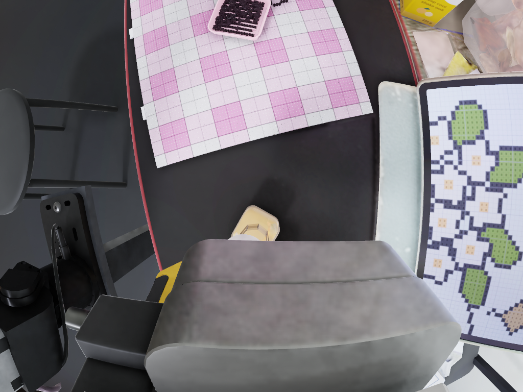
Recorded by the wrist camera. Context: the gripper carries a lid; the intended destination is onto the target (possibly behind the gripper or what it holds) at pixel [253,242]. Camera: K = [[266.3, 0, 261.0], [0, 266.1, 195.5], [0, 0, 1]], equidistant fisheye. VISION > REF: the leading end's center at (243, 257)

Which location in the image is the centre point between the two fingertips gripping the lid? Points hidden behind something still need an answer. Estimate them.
(244, 253)

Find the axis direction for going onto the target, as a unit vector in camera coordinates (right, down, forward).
[0.04, -0.10, 0.99]

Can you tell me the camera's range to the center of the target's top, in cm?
19.4 cm

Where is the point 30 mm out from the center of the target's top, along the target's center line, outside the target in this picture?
(250, 255)

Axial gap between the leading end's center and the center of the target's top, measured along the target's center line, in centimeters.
Hard to tell from this far: probably 2.80 to 4.80 cm. A closer look would settle it.

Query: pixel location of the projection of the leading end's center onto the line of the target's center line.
(249, 259)

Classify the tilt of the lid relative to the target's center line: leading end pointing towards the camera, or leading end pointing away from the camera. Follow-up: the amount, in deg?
5° away

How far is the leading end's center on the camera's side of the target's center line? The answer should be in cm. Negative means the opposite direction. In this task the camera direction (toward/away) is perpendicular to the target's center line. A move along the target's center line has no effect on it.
0.01

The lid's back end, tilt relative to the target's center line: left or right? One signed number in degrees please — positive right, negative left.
8
